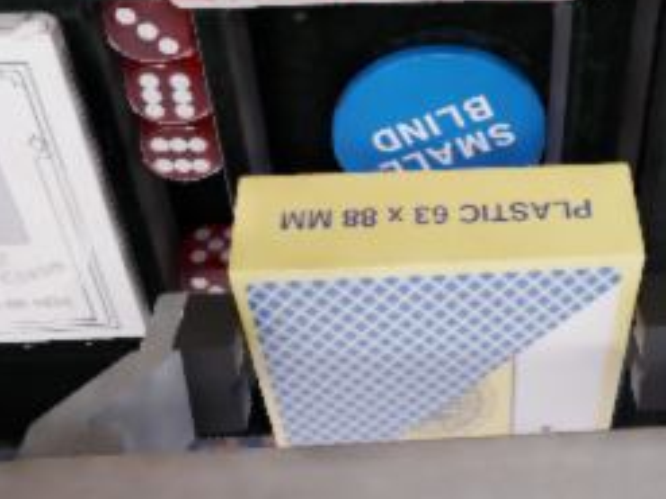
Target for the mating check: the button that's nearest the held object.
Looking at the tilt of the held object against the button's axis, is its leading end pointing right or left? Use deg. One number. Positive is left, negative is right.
0
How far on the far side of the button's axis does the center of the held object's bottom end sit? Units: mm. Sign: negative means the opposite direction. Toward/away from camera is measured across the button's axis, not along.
4.1
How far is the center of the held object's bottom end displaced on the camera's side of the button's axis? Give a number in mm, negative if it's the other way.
-4.1
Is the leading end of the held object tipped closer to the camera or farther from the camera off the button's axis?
Closer
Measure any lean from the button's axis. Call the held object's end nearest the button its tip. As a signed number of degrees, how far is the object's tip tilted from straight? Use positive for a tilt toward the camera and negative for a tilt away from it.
+6°
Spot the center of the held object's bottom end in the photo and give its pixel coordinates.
(442, 315)
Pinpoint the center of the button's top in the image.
(440, 139)
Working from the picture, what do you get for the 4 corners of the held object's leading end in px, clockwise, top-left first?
(238, 174), (629, 161), (587, 416), (302, 430)
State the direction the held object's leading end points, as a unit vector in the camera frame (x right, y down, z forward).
[-0.07, -0.74, 0.67]
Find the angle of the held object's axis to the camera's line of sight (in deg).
57
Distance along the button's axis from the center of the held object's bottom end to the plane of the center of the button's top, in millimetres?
47.3 mm
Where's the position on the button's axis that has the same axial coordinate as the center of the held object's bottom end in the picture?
(447, 302)
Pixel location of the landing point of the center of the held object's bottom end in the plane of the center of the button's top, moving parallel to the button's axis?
(435, 153)
